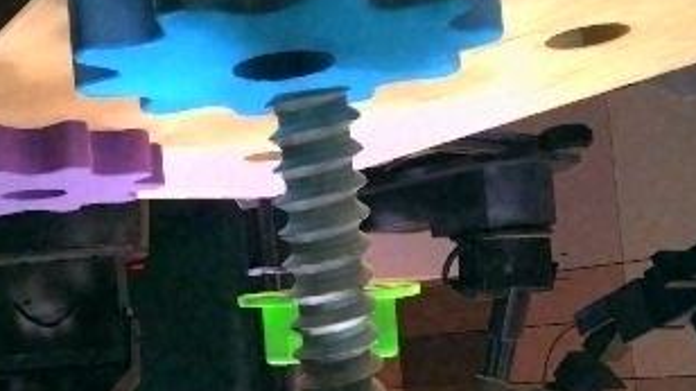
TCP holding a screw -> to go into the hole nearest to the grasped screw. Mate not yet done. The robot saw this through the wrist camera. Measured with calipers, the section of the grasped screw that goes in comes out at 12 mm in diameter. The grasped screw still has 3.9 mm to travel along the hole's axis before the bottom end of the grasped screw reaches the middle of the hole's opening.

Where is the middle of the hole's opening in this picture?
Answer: (283, 66)

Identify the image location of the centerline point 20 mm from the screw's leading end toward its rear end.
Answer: (322, 249)

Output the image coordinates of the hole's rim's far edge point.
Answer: (285, 80)

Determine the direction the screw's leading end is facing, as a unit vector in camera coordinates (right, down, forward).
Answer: [-0.12, -0.96, -0.24]

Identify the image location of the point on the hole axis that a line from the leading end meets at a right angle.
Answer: (286, 97)

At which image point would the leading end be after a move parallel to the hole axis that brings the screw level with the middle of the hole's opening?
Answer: (303, 58)

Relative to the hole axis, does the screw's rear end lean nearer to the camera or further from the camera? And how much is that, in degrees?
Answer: 14° further

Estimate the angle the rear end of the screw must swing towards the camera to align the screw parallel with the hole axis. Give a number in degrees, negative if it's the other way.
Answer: 14

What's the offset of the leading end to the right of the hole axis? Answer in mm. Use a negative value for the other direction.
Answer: 2.5

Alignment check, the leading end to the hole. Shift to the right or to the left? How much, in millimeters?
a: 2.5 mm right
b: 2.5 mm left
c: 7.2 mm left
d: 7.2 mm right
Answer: b

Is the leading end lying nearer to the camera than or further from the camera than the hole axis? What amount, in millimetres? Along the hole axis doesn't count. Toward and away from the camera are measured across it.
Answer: 2.9 mm nearer

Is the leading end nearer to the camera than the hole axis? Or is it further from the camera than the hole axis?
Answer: Nearer
